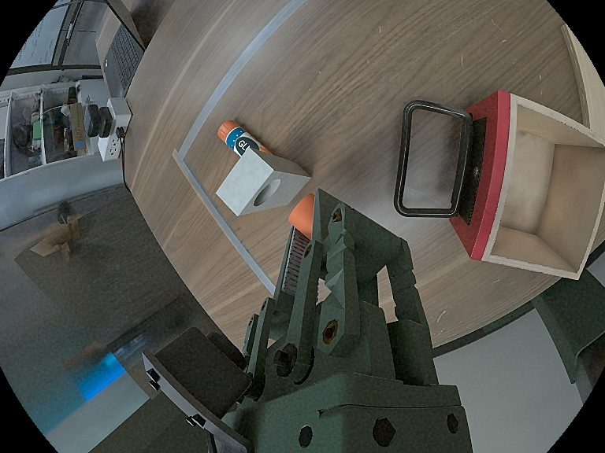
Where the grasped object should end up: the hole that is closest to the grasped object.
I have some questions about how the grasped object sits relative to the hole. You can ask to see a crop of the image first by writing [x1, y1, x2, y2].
[240, 140, 340, 240]
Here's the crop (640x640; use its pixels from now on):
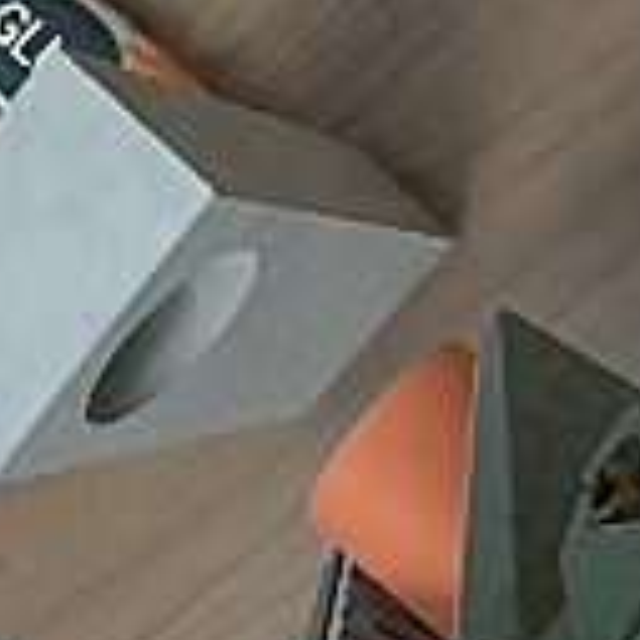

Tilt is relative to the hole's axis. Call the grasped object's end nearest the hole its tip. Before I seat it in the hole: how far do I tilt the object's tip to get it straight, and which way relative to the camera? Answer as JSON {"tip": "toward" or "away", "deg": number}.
{"tip": "toward", "deg": 4.4}

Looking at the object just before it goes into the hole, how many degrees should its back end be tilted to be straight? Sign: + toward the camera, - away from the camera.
-4.4°

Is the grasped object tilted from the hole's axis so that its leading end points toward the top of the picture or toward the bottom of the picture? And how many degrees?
3.1 degrees down

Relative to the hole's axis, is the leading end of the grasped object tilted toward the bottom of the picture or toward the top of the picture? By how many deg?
3.1 degrees down

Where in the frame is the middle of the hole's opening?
(173, 339)

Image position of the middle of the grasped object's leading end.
(385, 430)

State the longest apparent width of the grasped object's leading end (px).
236

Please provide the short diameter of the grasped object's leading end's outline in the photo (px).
51

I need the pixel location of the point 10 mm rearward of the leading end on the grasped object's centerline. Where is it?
(450, 486)

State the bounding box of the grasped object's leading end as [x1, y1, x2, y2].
[304, 338, 462, 521]

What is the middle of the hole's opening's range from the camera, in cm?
17.6 cm

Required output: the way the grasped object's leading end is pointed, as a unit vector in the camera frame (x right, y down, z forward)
[-0.75, -0.65, 0.16]

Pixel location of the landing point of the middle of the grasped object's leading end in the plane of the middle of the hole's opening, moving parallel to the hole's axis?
(227, 281)

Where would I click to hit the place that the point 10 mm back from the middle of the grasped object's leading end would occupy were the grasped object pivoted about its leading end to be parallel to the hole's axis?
(447, 490)
